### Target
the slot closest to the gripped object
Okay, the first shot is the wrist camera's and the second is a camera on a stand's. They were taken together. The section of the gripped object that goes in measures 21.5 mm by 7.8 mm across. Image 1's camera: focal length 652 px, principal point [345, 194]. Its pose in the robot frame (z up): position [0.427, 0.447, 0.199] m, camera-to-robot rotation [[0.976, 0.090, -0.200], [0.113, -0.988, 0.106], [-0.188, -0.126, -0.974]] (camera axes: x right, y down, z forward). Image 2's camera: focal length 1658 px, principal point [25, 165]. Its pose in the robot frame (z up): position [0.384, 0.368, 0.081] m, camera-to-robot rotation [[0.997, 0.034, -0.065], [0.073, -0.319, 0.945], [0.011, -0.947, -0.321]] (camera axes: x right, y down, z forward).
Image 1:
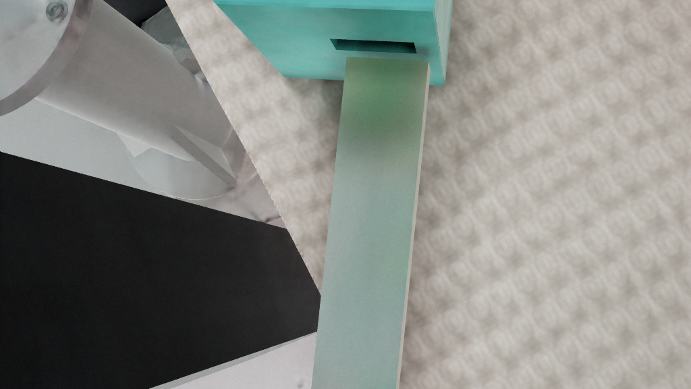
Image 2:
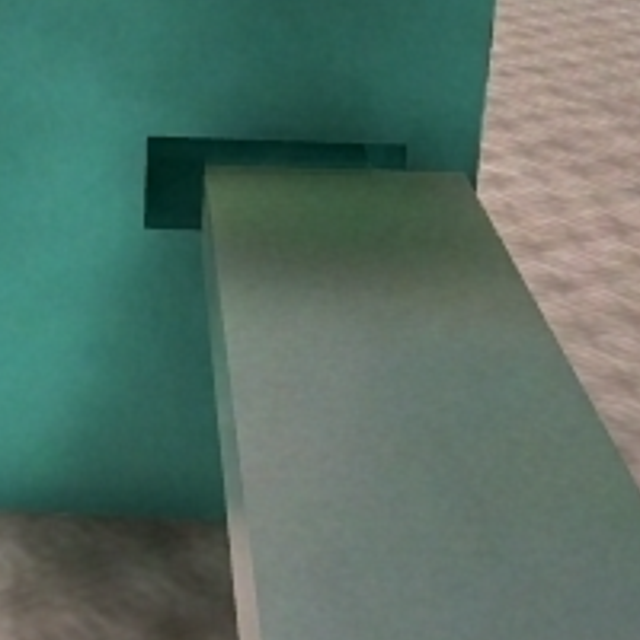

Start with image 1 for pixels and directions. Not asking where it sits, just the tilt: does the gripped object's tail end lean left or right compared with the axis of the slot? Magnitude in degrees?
0 deg
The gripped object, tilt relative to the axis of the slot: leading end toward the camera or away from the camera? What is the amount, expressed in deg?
0 deg
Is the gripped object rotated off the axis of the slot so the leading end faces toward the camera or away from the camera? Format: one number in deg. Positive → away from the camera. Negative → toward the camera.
0
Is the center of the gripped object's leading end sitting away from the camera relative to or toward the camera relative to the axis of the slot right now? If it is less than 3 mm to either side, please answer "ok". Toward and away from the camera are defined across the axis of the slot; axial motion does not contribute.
ok
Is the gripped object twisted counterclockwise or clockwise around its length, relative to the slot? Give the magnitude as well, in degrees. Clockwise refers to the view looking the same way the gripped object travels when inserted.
0 deg
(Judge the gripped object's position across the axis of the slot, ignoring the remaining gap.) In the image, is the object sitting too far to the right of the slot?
Yes
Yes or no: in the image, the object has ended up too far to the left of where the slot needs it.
No
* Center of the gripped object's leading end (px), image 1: [389, 63]
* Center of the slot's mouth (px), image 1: [373, 46]
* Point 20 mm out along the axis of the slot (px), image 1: [365, 119]
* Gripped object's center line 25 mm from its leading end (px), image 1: [379, 156]
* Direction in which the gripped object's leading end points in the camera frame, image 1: [0.11, -0.99, 0.10]
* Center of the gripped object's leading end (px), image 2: [330, 211]
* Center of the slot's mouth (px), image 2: [273, 187]
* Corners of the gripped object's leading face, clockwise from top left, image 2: [204, 164], [464, 171], [455, 257], [201, 250]
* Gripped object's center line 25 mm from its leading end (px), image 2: [369, 335]
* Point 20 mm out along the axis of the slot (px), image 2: [292, 274]
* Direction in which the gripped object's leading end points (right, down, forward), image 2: [0.07, -0.32, 0.94]
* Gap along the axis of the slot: 4.2 mm
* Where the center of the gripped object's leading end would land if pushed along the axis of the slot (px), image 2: [325, 194]
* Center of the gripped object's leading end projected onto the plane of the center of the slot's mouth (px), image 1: [390, 47]
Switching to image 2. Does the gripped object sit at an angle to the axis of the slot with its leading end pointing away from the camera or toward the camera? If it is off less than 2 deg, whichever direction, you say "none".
none
